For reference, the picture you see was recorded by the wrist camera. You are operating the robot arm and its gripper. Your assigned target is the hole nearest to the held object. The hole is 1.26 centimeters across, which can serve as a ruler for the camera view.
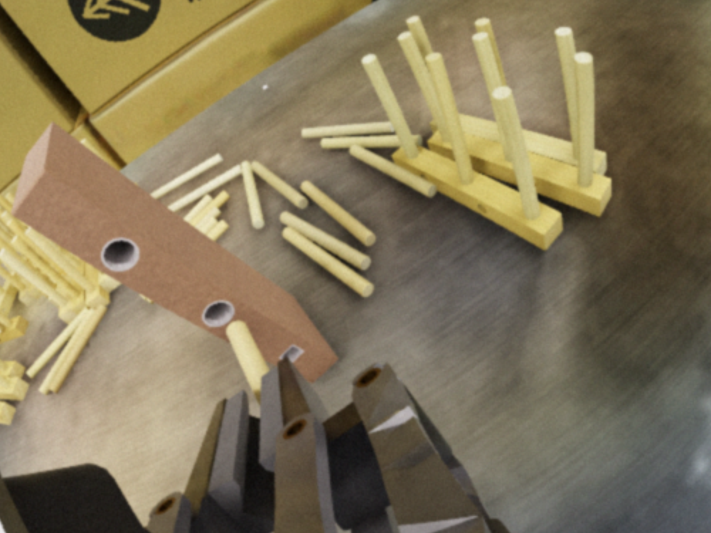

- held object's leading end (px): [236, 328]
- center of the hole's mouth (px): [218, 313]
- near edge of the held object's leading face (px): [232, 321]
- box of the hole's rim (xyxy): [204, 302, 232, 324]

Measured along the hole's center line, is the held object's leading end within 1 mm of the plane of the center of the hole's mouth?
no
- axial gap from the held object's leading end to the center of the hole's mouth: 7.6 mm

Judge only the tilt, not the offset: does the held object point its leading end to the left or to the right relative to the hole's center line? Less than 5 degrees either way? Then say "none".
none

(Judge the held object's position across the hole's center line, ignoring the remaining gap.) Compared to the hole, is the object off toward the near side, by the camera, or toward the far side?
Toward the far side, 5.2 mm.

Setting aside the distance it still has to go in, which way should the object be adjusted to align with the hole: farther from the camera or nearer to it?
Nearer
